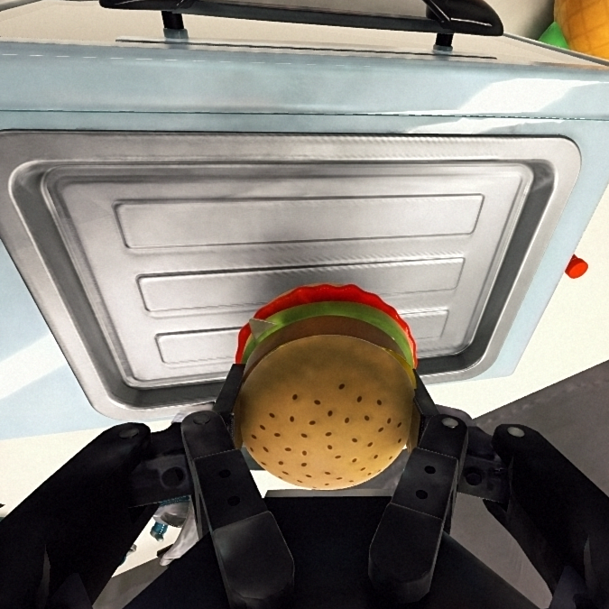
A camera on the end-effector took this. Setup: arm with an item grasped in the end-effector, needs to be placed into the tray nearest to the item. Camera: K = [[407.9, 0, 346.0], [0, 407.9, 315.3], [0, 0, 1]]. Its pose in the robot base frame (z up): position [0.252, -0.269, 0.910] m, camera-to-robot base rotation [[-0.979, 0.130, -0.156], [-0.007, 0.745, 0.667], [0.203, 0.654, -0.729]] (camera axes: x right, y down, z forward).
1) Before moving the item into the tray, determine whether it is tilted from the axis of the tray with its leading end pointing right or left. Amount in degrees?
right, 7 deg
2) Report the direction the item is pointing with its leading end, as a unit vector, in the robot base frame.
[-0.15, 0.18, -0.97]
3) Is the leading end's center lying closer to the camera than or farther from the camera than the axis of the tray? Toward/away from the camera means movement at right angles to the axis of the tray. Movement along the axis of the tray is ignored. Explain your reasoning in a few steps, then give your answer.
Leading end at (324, 346), tray at (316, 298)
Gap along the axis ≈ 18.6 mm
Pushed straight in, it lands at (318, 319)
Its miss has a component of 21.3 px farther from the camera
Scale that way ≈ 1.54 px/mm
Offset = 21.3 / 1.54 = 13.8 mm
=> farther
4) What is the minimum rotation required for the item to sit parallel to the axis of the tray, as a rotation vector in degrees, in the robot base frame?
[-10, -9, 0]
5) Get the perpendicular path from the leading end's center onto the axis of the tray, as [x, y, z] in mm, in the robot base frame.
[0.1, -14.0, 0.0]
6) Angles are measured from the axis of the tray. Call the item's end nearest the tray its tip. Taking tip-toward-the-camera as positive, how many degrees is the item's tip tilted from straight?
-11 degrees
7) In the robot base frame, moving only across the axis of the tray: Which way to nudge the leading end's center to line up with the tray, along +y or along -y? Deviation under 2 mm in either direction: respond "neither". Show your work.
Move right ≈ 1.8 mm, along [-0.99, -0.13, 0.00]
Move farther from the camera ≈ -13.8 mm, along [-0.13, 0.99, 0.00]
y: 1.8 × -0.13 + -13.8 × 0.99 = -13.9 mm
=> -y
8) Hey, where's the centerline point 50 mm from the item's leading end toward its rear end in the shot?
(324, 427)
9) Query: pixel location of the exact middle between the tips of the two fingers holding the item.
(326, 381)
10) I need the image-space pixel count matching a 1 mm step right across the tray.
2.1
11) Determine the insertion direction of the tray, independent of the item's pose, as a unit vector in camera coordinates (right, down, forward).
[-0.20, -0.65, 0.73]
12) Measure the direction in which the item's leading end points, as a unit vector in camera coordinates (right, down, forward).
[-0.05, -0.52, 0.85]
